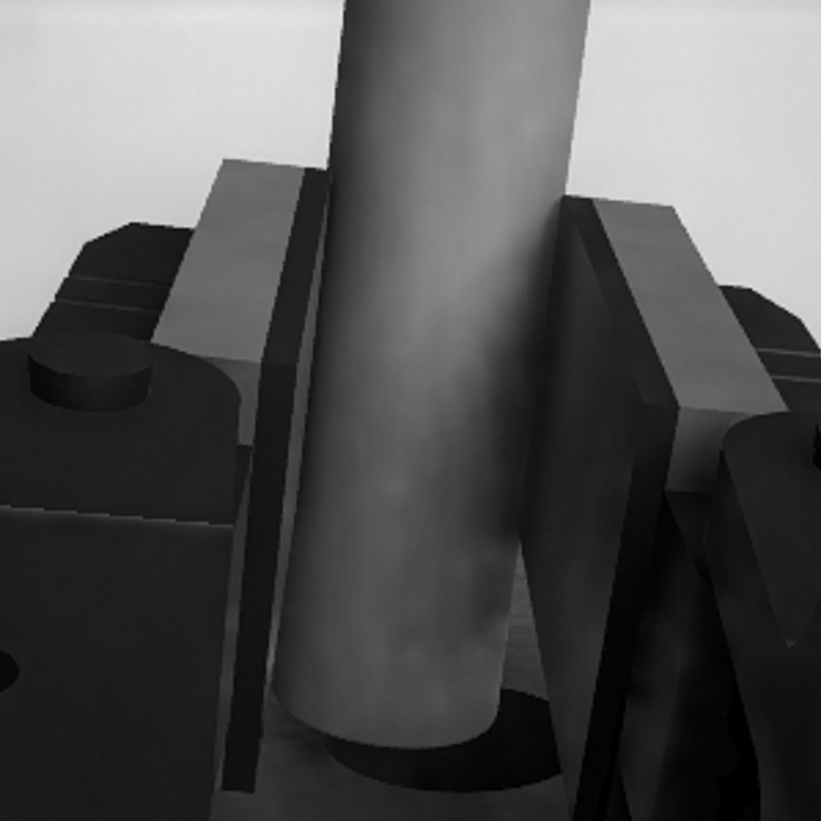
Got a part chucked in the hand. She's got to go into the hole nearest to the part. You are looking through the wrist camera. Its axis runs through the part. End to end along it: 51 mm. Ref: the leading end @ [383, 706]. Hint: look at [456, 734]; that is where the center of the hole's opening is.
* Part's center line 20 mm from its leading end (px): [417, 418]
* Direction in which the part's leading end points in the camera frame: [-0.11, 0.97, 0.20]
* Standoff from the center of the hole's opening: 1.6 mm
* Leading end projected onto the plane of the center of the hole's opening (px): [383, 729]
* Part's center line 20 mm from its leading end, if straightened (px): [382, 415]
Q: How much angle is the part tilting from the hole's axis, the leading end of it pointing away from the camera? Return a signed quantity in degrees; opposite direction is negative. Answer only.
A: 1
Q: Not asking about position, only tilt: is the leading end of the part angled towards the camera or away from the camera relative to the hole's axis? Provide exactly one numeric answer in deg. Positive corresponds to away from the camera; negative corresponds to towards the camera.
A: 1
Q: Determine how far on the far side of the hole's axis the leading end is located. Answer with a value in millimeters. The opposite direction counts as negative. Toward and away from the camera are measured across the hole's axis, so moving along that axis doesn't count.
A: 0.6
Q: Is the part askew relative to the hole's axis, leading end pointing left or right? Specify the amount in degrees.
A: Left, 7 degrees
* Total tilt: 7 degrees
